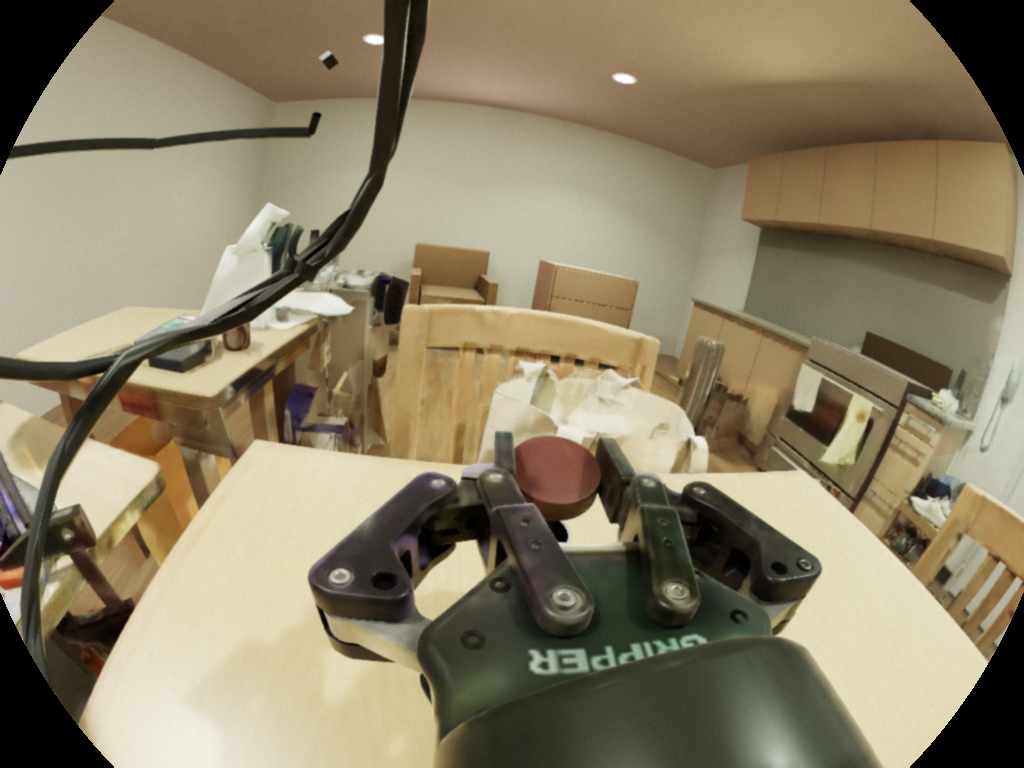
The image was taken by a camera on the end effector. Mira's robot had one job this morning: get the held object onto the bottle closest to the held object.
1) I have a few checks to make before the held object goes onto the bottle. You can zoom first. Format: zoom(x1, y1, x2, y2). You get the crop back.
zoom(400, 390, 630, 620)
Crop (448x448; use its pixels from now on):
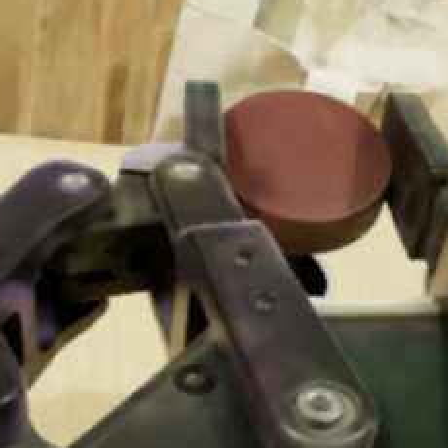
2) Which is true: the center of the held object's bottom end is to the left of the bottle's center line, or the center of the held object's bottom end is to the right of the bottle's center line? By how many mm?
left, 0.3 mm
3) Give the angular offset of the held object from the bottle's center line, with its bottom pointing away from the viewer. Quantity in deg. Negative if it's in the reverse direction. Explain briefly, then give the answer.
If it were straight, the held object would be seen about 56° from end-on
It's seen about 42° from end-on
Its top leans 56 - 42 = 14° toward the viewer, so its bottom points away from the viewer
Answer: +14
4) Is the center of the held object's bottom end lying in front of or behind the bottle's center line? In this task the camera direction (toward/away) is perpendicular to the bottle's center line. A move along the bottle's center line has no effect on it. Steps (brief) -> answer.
Bottom at (294, 181), bottle at (270, 274)
Gap along the axis ≈ 36.2 mm
Pushed straight on, it lands at (263, 293)
Its miss has a component of 20.0 px toward the viewer
Scale that way ≈ 2.56 px/mm
Offset = 20.0 / 2.56 = 7.8 mm
Answer: in front
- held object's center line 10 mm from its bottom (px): (302, 151)
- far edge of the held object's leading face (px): (310, 121)
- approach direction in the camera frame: [-0.16, 0.92, 0.36]
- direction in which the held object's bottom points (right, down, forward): [-0.10, 0.82, 0.56]
